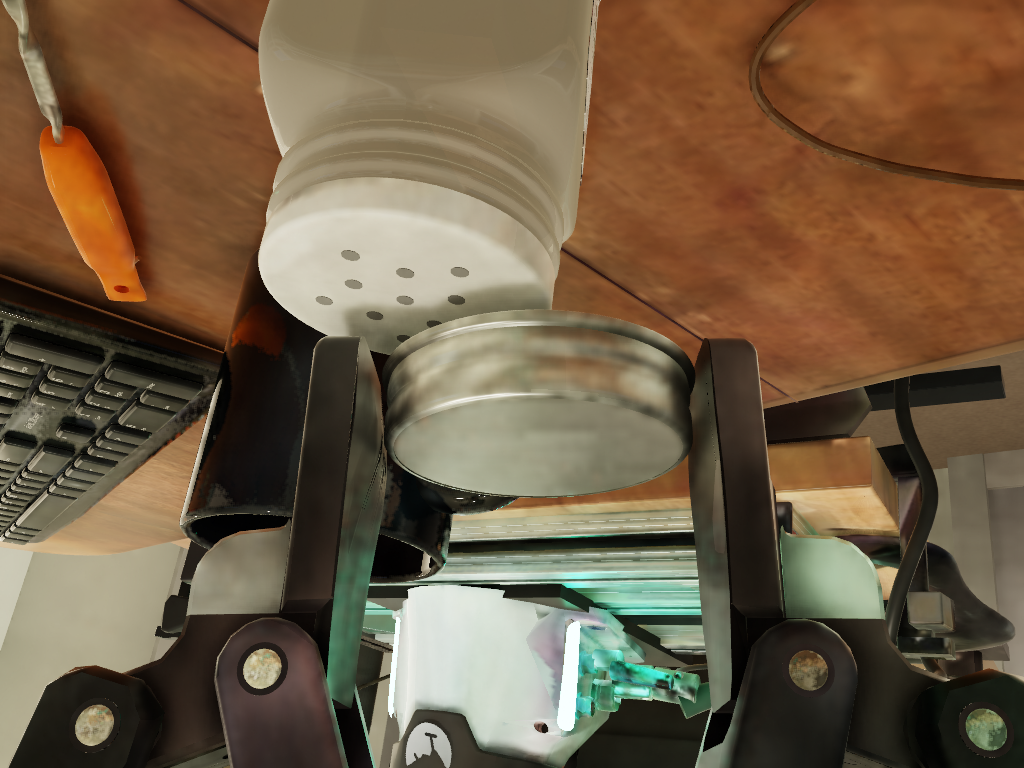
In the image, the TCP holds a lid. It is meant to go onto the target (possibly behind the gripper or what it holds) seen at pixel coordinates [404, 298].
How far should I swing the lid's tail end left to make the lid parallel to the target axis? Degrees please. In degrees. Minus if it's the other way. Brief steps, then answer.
Leading end at (537, 380)
10 mm back along its center line: (537, 446)
If it were straight, that would be at (530, 445)
The difference has a component of 7.7 px right
At about 7.14 px/mm, that's 7.7 / 7.14 = 1.1 mm
Its tail end leans asin(1.1 / 10) = 6° that way, so its leading end points left
So: 6

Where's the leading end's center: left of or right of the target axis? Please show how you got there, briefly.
Leading end at (537, 380), target at (404, 298)
Gap along the axis ≈ 3.1 mm
Pushed straight on, it lands at (540, 361)
Its miss has a component of 143.3 px right
Scale that way ≈ 7.21 px/mm
Offset = 143.3 / 7.21 = 19.9 mm
So: Right

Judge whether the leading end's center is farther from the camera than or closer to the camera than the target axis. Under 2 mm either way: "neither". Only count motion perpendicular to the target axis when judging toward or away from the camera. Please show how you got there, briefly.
Leading end at (537, 380), target at (404, 298)
Gap along the axis ≈ 3.1 mm
Pushed straight on, it lands at (540, 361)
Its miss has a component of 41.4 px farther from the camera
Scale that way ≈ 3.28 px/mm
Offset = 41.4 / 3.28 = 12.6 mm
So: Farther

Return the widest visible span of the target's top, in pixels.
297 px

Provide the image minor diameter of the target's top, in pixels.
141 px

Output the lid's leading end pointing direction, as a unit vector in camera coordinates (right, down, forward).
[0.01, -0.91, 0.40]

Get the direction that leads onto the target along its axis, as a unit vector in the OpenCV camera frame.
[0.12, -0.90, 0.41]

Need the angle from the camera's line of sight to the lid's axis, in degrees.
66°

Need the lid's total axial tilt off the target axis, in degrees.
6°
